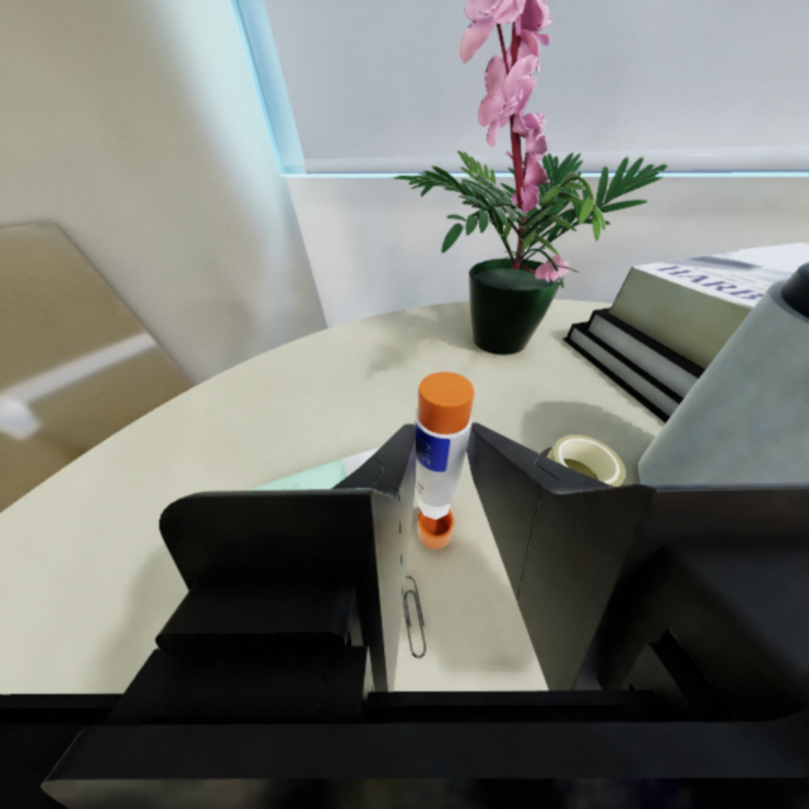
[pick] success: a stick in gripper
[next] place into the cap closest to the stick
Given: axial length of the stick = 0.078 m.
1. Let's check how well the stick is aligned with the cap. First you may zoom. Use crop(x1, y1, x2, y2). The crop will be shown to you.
crop(350, 410, 520, 580)
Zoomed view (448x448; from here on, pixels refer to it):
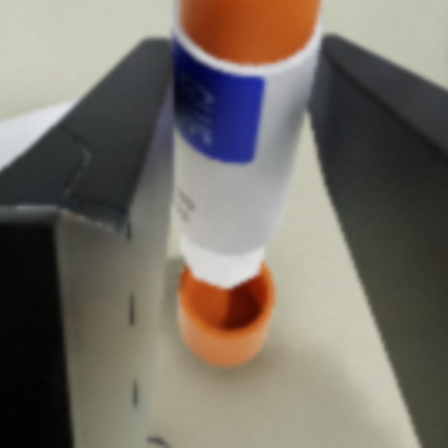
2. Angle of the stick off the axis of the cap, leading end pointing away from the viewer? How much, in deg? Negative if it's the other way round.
-2
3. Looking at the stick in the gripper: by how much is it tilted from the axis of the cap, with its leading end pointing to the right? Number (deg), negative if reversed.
-1
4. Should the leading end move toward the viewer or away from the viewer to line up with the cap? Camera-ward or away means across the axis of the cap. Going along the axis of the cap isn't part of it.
away
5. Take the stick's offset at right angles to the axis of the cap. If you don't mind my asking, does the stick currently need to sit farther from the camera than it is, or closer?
farther
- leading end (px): (222, 246)
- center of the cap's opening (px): (226, 288)
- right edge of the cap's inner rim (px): (268, 295)
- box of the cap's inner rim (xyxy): [185, 249, 268, 331]
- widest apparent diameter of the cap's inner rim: 85 px
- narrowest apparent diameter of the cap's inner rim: 79 px
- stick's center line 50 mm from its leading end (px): (239, 85)
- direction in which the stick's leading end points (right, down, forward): [0.02, 0.73, 0.68]
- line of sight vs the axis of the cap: 23°
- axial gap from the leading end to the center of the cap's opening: 25 mm
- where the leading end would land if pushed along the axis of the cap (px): (218, 298)
